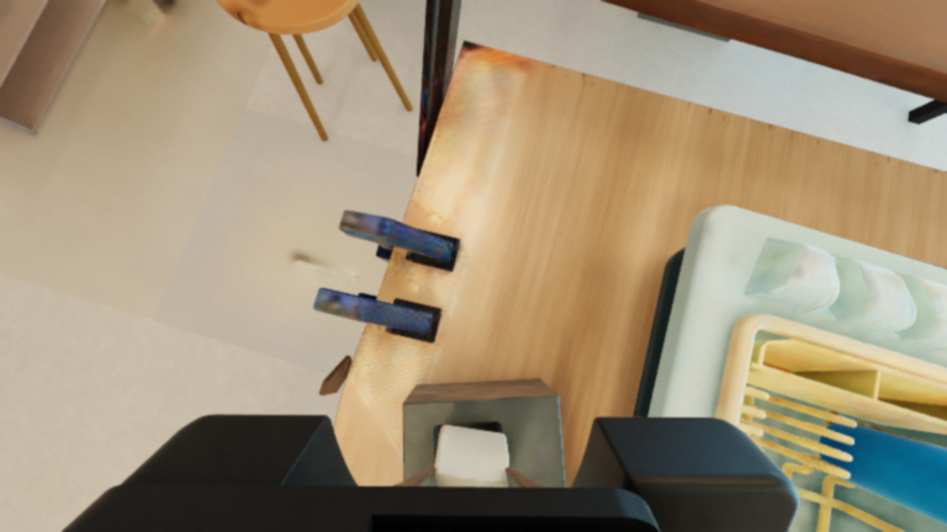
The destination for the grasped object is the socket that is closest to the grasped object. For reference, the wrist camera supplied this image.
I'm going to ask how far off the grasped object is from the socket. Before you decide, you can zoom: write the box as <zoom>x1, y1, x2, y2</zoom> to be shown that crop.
<zoom>390, 380, 520, 510</zoom>
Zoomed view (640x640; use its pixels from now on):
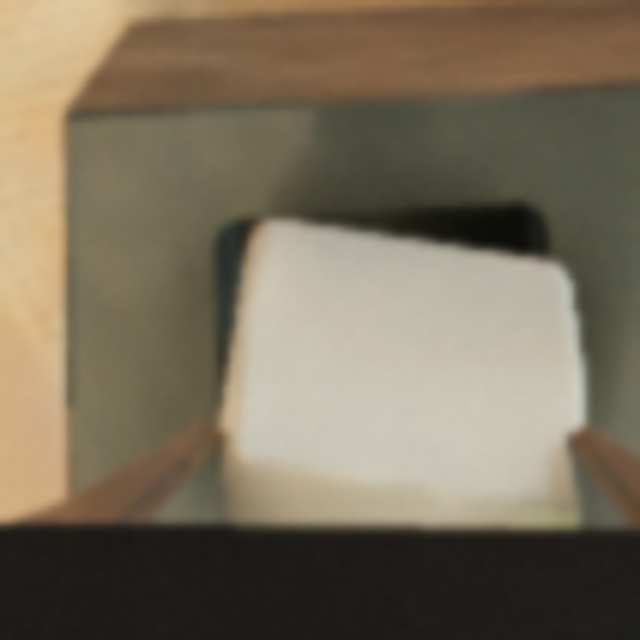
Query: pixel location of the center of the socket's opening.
(387, 391)
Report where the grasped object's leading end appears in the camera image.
(389, 415)
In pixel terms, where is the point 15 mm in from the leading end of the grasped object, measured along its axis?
(388, 471)
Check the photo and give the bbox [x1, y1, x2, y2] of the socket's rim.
[213, 201, 566, 587]
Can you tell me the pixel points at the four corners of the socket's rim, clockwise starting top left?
(213, 220), (546, 201), (566, 567), (223, 587)
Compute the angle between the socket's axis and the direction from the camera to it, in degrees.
22
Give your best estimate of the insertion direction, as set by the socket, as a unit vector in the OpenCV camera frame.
[-0.02, 0.15, 0.99]
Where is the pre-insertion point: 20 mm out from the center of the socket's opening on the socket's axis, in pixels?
(388, 478)
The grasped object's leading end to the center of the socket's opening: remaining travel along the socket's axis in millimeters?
4.3 mm
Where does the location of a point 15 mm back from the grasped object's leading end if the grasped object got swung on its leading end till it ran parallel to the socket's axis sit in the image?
(390, 483)
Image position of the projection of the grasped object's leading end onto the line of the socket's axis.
(387, 408)
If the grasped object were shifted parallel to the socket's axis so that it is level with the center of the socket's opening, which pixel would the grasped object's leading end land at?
(389, 398)
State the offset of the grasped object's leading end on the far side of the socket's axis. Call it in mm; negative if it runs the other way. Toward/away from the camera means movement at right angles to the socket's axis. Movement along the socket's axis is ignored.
0.8
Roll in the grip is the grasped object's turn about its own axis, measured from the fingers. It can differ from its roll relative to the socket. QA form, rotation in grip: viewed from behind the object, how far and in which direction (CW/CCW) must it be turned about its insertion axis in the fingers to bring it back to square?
8° CCW
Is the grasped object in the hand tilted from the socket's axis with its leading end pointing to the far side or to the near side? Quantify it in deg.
4 degrees to the far side
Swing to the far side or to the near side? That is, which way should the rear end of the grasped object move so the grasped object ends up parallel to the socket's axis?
Far side
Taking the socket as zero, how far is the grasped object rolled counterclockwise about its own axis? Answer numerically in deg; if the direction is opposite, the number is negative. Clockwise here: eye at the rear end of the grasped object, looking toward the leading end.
-11
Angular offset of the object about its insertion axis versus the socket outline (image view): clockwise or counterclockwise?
clockwise
